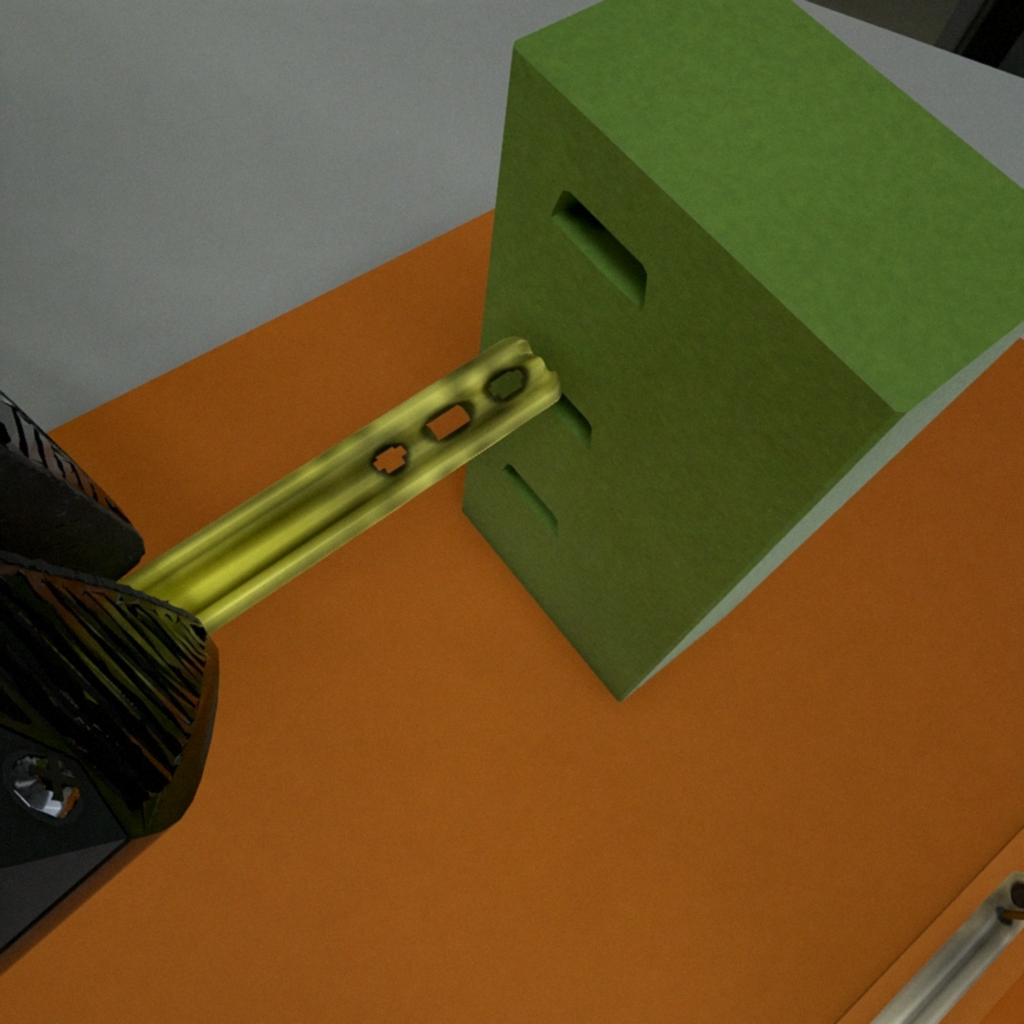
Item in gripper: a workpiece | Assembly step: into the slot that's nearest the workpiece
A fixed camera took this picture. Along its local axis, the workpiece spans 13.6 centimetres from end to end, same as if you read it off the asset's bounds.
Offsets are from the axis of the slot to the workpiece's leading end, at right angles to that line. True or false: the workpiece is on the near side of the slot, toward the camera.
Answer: True

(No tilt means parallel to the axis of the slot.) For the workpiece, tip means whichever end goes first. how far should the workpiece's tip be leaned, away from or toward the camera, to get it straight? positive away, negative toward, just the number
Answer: +2°

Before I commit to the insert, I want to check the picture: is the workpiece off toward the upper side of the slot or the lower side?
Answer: It's off toward the upper side in the picture.

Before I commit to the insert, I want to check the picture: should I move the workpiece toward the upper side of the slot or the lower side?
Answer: Move it toward the lower side in the picture.

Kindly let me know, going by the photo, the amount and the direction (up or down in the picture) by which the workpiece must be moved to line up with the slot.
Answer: Down, 7.0 mm
